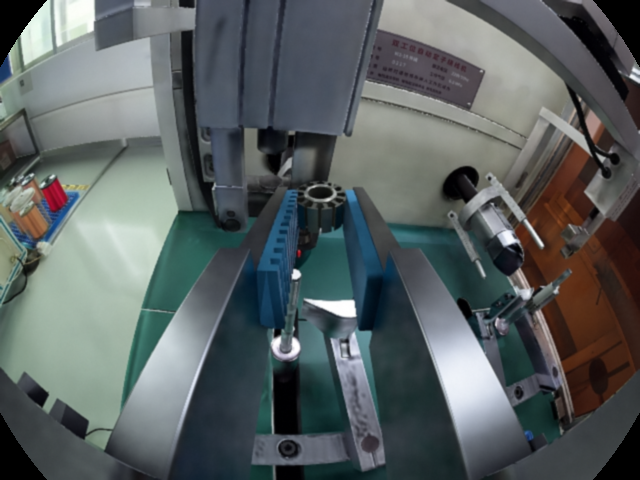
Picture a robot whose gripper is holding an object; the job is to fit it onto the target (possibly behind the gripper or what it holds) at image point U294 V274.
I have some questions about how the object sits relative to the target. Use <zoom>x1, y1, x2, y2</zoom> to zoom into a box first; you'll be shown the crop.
<zoom>250, 150, 410, 310</zoom>
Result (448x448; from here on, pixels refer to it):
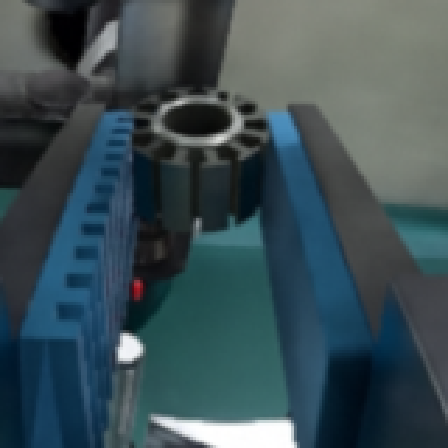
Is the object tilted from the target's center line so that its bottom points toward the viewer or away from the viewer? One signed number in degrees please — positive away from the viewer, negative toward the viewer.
-4.2
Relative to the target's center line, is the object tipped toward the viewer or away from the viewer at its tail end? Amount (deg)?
away, 4.2°
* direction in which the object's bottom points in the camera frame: [0.00, 0.73, 0.68]
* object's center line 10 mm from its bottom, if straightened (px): (209, 132)
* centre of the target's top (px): (124, 347)
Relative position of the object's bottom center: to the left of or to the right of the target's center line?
right
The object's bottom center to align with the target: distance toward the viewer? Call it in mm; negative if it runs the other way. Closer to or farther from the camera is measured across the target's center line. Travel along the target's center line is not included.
-2.9
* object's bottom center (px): (196, 193)
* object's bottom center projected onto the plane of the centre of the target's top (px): (159, 367)
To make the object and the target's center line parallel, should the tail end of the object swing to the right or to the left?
right
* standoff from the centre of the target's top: 40.8 mm
